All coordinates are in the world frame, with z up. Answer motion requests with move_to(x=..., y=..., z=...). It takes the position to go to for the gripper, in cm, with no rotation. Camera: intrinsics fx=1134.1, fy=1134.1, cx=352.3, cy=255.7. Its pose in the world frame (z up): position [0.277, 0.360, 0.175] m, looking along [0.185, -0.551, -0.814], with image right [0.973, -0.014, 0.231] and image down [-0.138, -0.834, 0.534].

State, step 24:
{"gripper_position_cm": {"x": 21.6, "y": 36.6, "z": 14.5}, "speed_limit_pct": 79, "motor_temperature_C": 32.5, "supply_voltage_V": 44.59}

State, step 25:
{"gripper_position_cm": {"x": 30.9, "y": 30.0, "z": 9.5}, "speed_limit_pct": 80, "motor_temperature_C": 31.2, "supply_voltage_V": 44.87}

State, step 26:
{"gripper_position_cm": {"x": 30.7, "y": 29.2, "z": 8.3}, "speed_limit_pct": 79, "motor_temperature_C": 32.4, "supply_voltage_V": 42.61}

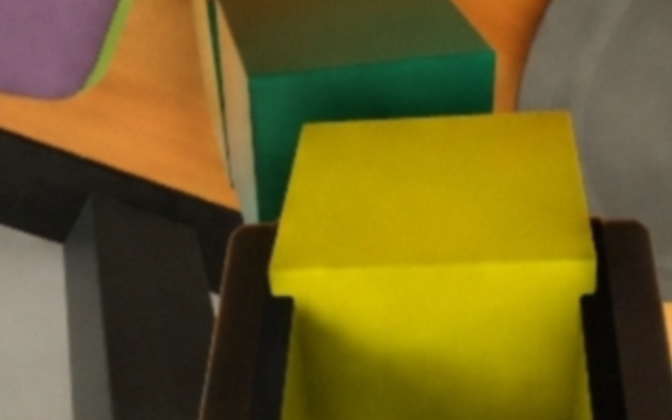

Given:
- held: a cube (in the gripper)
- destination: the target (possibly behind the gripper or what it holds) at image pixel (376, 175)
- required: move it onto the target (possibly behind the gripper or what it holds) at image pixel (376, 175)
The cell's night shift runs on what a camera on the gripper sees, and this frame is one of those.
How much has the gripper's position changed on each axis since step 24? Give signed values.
{"x": 9.1, "y": -7.4, "z": -6.2}
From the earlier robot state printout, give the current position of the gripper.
{"x": 30.7, "y": 29.2, "z": 8.3}
